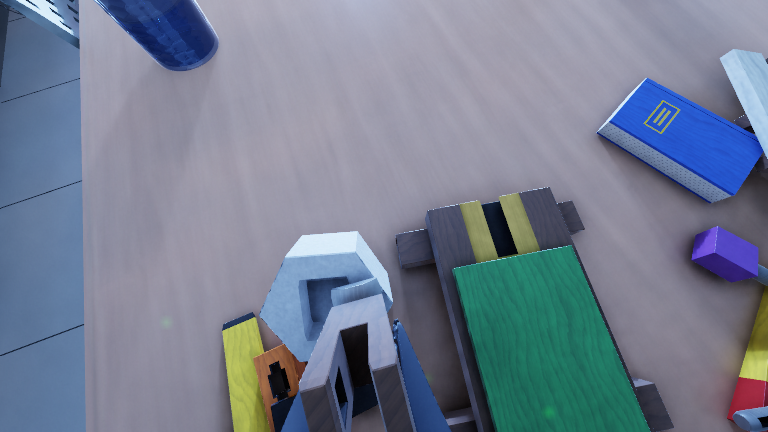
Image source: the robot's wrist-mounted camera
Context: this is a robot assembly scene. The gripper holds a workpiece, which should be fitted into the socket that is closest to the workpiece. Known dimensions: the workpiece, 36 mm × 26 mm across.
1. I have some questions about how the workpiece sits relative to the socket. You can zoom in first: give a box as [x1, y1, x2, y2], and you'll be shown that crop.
[290, 182, 540, 432]
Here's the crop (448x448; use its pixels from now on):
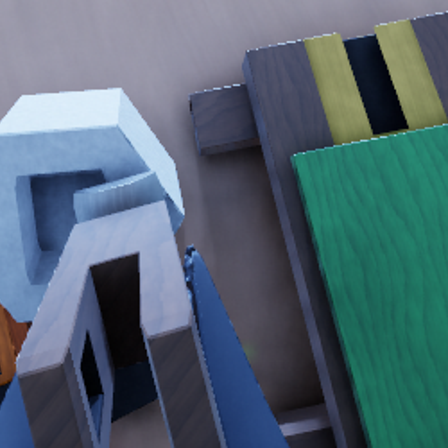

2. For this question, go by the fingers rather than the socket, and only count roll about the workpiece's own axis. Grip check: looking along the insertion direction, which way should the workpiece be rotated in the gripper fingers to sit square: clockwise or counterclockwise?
Clockwise

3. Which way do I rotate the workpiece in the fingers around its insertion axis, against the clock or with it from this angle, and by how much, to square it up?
With the clock, 13°

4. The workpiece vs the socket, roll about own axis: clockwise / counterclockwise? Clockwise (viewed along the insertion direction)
counterclockwise

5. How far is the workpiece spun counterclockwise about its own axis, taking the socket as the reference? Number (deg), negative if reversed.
10

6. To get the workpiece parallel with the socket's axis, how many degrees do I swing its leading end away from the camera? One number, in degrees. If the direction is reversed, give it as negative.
-14

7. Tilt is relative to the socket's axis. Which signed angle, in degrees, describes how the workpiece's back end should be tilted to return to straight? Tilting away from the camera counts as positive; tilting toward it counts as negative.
+14°
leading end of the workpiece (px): x=129, y=238
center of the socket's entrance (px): x=65, y=228
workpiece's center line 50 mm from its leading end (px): x=126, y=318
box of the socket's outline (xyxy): [13, 168, 114, 285]
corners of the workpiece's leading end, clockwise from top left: x=72, y=191, x=157, y=168, x=186, y=285, x=101, y=309
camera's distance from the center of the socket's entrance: 16.4 cm
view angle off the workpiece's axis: 17°
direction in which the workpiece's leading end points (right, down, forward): [-0.07, 0.04, 1.00]
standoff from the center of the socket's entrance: 0.0065 m
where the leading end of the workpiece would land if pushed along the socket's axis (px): x=129, y=227
